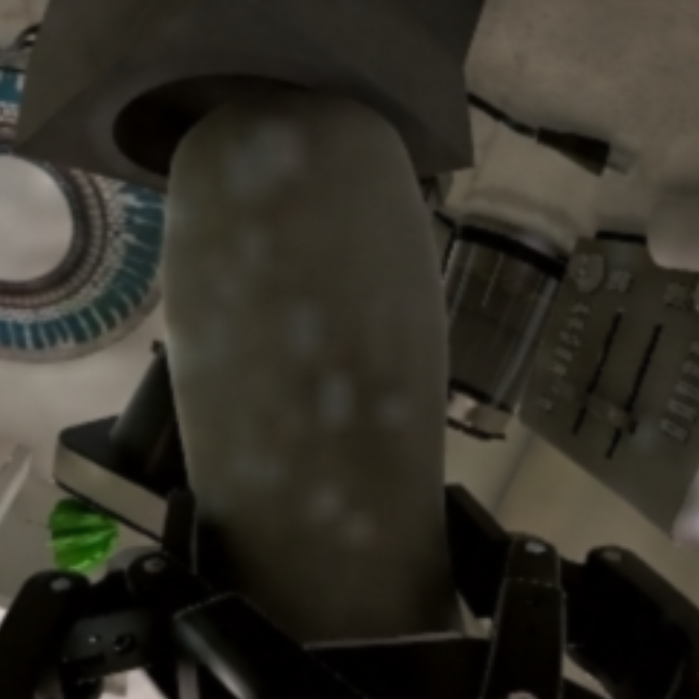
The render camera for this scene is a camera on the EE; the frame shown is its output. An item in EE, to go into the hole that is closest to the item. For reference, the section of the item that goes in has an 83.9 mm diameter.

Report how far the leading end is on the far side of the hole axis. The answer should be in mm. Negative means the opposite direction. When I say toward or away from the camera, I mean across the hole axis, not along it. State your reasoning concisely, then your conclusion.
Leading end at (289, 167), hole at (236, 140)
Gap along the axis ≈ 10.8 mm
Pushed straight in, it lands at (289, 141)
Its miss has a component of 1.4 px nearer to the camera
Scale that way ≈ 1.31 px/mm
Offset = 1.4 / 1.31 = 1.1 mm
So: -1.1
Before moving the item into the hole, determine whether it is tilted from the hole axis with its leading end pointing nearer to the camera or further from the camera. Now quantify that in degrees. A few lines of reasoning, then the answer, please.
If it were straight, the item would be seen about 64° from end-on
It's seen about 50° from end-on
Its rear end leans 64 - 50 = 14° nearer to the camera, so its leading end points further from the camera
So: 14° further
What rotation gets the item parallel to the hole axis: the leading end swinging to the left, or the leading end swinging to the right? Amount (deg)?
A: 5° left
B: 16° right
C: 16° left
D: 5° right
D
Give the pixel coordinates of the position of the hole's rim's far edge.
(239, 188)
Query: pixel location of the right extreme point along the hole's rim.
(359, 147)
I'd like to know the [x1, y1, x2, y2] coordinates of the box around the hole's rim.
[112, 73, 360, 188]
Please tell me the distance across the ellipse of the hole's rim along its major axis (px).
249
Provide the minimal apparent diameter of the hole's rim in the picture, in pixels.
114
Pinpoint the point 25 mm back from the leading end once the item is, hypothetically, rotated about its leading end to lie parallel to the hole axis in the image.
(288, 233)
